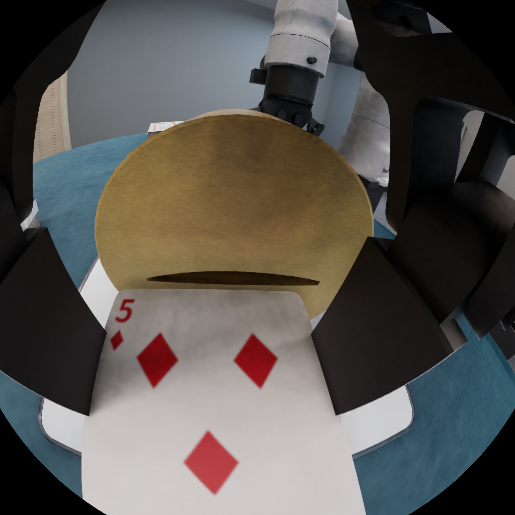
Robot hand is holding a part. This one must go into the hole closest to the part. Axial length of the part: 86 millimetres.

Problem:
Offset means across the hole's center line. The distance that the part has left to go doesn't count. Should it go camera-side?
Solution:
No.
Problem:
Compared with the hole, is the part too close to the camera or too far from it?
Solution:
Too close
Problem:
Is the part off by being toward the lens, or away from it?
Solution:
Toward the lens, 2.9 mm.
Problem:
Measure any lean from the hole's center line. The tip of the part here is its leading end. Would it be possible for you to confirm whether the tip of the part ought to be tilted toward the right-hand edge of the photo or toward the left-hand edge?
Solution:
It ought to be tilted toward the right-hand edge.
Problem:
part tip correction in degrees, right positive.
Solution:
1.8
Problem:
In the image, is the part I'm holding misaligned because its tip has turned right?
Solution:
No
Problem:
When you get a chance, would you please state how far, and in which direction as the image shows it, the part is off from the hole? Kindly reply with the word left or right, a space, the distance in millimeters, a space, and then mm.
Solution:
left 8.2 mm
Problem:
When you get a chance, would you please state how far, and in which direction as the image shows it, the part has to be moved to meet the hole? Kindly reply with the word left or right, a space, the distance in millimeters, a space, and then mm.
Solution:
right 8.2 mm
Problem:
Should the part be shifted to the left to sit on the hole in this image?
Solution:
No
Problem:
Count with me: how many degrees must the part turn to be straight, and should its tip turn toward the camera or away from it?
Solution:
3.5 degrees, toward the camera.
